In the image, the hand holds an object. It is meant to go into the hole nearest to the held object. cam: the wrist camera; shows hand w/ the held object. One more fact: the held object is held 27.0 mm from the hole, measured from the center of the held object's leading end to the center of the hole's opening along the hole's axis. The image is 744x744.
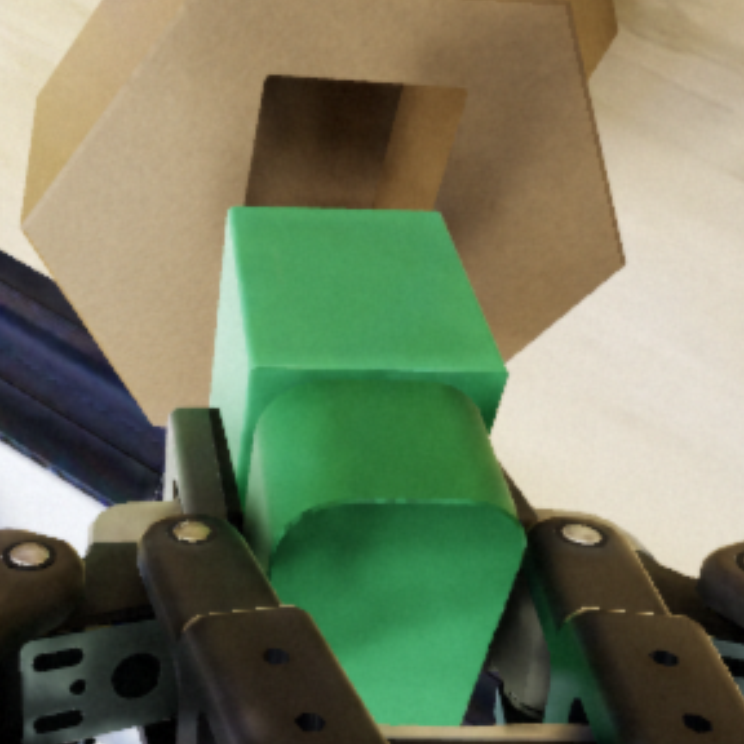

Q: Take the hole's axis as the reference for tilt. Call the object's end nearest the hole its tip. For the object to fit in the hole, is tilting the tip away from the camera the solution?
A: No
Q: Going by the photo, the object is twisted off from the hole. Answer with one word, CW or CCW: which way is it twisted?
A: CCW
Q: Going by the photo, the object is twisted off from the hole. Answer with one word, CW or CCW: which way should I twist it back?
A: CW
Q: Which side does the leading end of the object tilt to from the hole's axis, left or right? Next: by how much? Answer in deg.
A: Left, 1 degree
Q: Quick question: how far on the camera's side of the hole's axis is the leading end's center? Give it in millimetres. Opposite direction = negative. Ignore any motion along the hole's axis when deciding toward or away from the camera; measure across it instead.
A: -4.5
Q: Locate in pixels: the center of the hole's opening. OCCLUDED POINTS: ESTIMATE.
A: (328, 248)
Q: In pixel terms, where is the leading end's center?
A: (307, 378)
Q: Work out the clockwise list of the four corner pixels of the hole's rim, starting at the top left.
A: (265, 74), (469, 88), (378, 385), (215, 377)
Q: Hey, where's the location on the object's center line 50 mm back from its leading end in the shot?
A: (356, 622)
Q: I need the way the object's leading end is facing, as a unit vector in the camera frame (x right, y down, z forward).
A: [-0.01, -0.64, 0.77]
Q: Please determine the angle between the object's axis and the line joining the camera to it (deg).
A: 39 degrees
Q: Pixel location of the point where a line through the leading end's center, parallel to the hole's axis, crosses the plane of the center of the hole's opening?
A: (290, 276)
